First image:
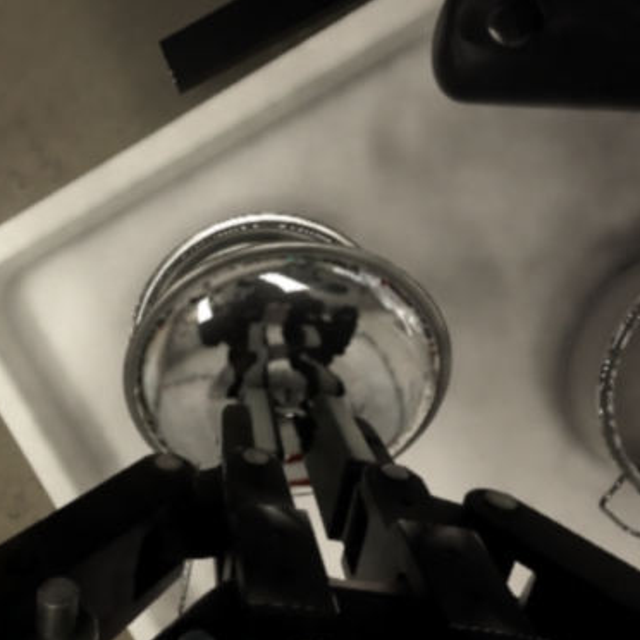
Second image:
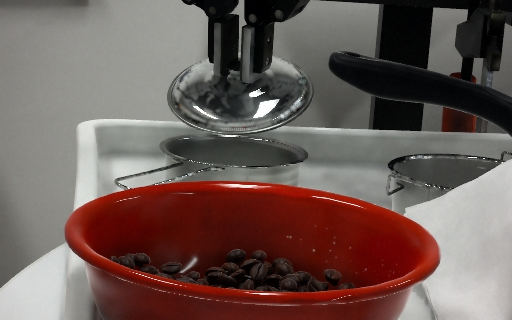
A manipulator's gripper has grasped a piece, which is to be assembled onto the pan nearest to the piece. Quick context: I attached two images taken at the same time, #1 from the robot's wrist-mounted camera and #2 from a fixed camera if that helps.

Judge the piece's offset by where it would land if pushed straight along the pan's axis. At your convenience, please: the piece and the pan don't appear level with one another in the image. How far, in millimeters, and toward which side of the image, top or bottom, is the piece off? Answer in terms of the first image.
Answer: Toward the bottom, 3.3 mm
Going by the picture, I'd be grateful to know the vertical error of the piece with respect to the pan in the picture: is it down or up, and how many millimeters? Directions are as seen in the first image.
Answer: Down, 3.3 mm
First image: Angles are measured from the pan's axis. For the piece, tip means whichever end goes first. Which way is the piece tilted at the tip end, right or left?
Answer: Left
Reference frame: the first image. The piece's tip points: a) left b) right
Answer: a
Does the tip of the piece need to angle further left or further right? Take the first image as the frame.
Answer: Further right
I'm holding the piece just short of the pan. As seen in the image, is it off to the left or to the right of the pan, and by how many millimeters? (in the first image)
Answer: To the right, 3.5 mm
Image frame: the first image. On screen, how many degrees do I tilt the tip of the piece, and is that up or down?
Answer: 24.3°, down
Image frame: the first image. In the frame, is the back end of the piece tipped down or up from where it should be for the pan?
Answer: down
